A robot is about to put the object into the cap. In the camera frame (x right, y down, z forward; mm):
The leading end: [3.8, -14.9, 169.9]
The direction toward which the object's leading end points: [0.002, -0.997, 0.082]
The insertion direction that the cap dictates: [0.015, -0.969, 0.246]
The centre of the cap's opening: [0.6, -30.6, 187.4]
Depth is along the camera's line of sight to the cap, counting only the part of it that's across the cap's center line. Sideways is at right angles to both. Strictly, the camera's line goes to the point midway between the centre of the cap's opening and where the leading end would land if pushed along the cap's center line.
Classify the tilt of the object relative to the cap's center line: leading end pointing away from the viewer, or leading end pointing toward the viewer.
toward
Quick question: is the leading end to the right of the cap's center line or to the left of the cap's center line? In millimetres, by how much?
3.6 mm right
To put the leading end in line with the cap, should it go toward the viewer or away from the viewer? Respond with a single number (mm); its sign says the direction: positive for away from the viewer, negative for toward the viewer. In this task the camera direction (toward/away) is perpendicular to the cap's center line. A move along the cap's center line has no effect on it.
13.1
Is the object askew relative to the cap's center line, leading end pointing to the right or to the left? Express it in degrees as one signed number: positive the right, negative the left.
-1
